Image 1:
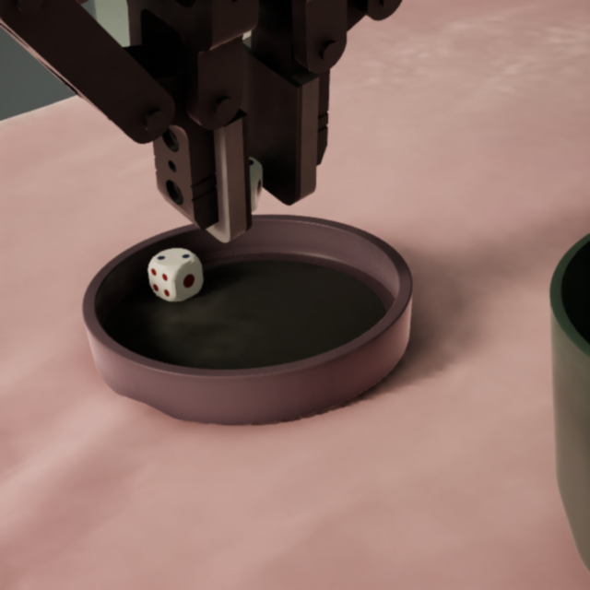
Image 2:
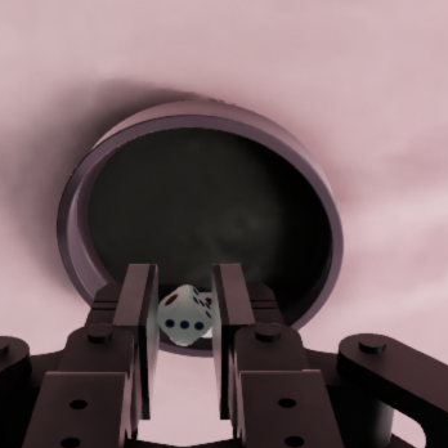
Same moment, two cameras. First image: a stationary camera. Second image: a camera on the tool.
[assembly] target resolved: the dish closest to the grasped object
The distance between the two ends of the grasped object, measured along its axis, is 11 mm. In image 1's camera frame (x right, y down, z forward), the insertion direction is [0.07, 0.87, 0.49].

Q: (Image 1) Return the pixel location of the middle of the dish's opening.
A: (247, 287)
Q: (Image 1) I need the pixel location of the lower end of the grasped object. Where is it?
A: (237, 201)
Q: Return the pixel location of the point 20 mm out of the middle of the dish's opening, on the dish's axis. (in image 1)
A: (240, 216)
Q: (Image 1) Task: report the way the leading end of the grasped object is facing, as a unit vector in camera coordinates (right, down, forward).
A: [-0.01, 0.71, 0.70]
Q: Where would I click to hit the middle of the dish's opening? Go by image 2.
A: (197, 251)
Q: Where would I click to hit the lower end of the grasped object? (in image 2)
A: (185, 306)
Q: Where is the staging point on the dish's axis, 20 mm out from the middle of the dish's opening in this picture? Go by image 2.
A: (188, 294)
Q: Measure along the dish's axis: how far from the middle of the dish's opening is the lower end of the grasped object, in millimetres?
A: 23.8 mm
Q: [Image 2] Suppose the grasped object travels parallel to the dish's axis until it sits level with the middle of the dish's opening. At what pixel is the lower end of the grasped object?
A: (196, 253)
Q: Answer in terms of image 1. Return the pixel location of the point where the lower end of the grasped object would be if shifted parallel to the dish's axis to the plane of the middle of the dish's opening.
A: (245, 286)
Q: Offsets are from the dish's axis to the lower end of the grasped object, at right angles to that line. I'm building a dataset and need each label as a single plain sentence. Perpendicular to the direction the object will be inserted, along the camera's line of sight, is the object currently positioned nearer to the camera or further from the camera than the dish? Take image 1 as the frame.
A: It is positioned further from the camera.
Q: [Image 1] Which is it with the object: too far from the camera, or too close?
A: Too far from the camera, 0.8 mm.
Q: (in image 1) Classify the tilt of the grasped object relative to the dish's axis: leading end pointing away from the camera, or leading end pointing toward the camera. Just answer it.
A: Away
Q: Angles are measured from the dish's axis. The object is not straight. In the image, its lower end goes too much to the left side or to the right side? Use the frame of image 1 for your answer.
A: left
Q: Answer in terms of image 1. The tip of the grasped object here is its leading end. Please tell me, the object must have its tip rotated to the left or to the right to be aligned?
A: To the right.
